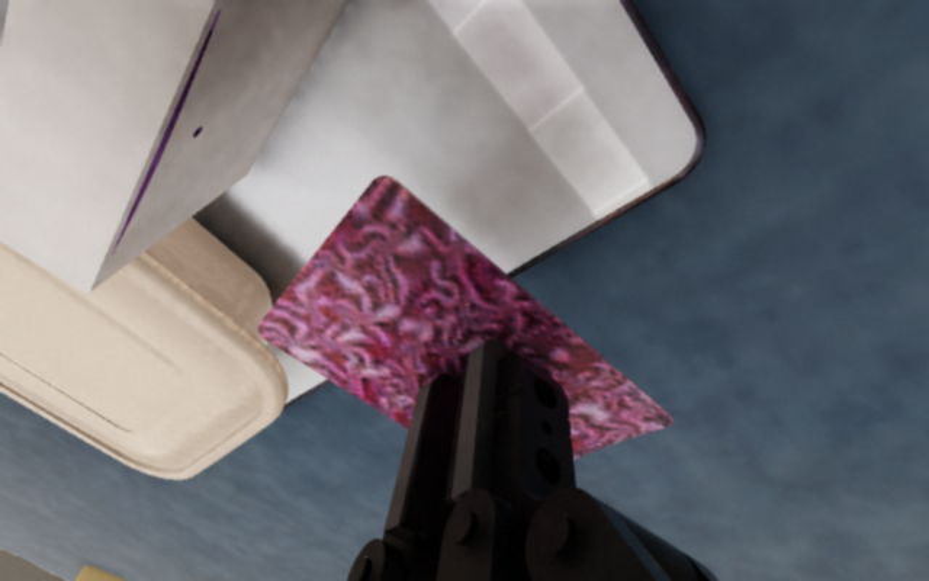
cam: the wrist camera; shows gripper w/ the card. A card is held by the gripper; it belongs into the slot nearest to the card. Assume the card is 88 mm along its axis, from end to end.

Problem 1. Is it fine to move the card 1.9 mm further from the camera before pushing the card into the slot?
Yes. It's already straight, so go ahead.
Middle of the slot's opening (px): (160, 151)
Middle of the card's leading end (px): (309, 259)
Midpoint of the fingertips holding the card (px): (483, 405)
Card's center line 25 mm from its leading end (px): (401, 324)
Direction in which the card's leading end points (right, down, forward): [-0.76, -0.59, -0.29]
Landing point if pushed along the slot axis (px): (157, 149)
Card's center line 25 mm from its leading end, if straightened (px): (401, 325)
